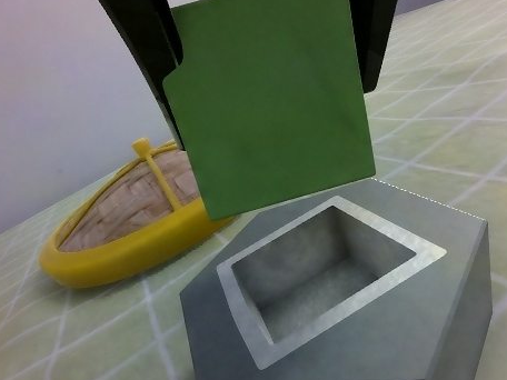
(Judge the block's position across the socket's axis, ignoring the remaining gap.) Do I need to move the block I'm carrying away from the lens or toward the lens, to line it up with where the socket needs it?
I need to move it toward the lens.
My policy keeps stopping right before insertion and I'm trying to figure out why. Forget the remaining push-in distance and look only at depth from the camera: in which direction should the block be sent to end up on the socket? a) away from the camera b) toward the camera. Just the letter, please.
b
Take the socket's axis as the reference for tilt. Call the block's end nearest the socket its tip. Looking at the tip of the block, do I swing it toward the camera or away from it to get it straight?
Away
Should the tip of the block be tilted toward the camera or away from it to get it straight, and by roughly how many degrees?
Away from the camera, 8°
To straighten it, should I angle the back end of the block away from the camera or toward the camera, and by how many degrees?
Toward the camera, 8 degrees
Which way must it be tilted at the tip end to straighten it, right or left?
right
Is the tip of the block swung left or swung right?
It's swung left.
